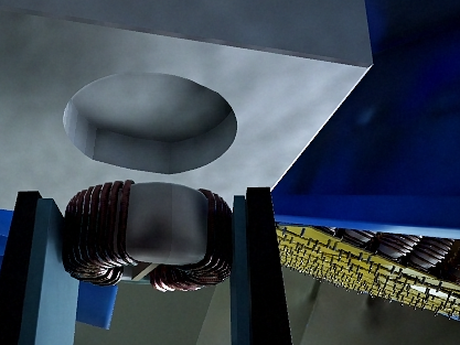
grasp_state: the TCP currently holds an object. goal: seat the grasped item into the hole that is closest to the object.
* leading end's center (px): [148, 204]
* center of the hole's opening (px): [148, 130]
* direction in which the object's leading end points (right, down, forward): [0.05, -0.96, 0.29]
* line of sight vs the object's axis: 70°
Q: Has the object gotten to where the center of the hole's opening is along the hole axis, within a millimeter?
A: no
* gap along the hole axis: 20 mm
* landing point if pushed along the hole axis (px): [154, 129]
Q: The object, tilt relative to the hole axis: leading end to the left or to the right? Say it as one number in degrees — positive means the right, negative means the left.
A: -2
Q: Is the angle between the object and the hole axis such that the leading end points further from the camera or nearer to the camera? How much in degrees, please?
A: nearer, 8°
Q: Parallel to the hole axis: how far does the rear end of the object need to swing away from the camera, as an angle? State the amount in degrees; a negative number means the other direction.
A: -8
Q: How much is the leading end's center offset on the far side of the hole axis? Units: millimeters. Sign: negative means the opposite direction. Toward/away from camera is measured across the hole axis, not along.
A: 0
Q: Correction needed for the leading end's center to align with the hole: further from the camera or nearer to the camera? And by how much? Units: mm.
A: 0 mm
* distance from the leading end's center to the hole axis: 1 mm
